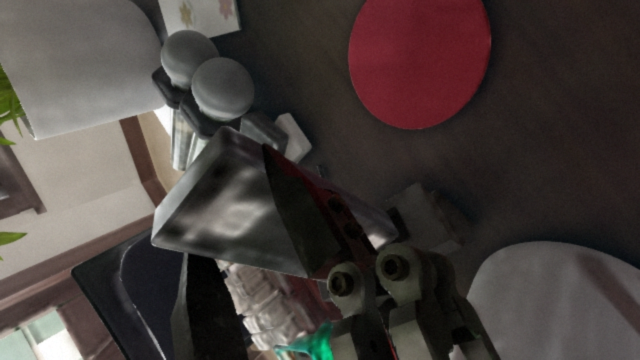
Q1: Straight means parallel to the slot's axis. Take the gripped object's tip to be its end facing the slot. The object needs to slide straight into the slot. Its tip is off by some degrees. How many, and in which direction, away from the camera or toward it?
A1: 8 degrees, toward the camera.

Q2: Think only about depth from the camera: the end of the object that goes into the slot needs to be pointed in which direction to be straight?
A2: Away from the camera

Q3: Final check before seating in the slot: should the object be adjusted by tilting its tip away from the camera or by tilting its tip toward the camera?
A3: It should be adjusted by tilting its tip 8° away from the camera.

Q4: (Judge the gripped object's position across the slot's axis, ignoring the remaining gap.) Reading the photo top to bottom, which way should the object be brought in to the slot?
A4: Toward the top

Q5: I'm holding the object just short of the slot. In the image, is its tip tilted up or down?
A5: Down

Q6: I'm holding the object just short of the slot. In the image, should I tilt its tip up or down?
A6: Up

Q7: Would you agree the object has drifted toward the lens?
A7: Yes

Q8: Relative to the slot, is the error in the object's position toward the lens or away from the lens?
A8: Toward the lens

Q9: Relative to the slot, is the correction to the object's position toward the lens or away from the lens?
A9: Away from the lens

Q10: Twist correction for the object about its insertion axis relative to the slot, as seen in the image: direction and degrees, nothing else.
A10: clockwise 7°
